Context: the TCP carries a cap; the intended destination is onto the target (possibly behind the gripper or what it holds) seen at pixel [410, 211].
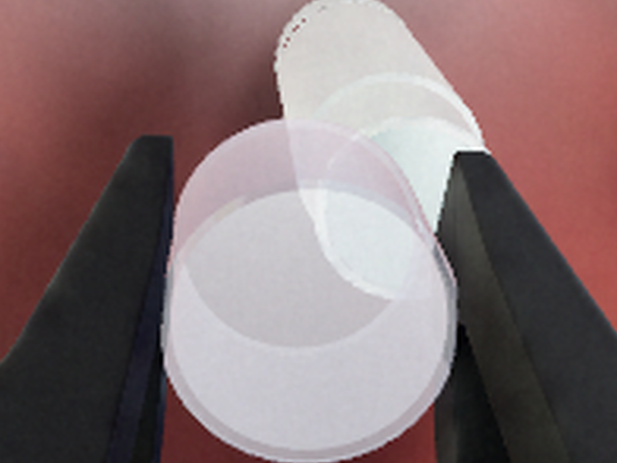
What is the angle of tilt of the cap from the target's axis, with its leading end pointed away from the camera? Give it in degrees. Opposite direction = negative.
2

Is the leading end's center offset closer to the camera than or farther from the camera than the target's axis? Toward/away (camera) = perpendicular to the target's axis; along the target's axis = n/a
Closer

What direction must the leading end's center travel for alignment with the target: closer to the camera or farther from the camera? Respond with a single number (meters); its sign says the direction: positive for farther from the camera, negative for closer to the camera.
0.0073

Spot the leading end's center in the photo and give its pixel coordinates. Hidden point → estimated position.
x=298, y=240

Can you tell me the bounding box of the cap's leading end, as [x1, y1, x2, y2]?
[173, 118, 422, 356]

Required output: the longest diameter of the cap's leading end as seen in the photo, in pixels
251 px

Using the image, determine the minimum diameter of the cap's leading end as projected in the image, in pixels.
238 px

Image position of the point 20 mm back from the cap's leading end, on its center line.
x=308, y=309

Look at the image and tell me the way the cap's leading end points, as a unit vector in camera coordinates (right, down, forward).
[-0.06, -0.28, 0.96]

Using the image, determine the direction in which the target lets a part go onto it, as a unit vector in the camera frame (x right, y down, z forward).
[-0.07, -0.31, 0.95]

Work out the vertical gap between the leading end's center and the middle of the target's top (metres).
0.0196 m

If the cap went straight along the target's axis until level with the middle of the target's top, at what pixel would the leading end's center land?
x=289, y=184

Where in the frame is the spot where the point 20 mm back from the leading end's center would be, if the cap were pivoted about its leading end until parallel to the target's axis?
x=310, y=315

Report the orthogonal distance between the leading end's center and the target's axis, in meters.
0.0144 m
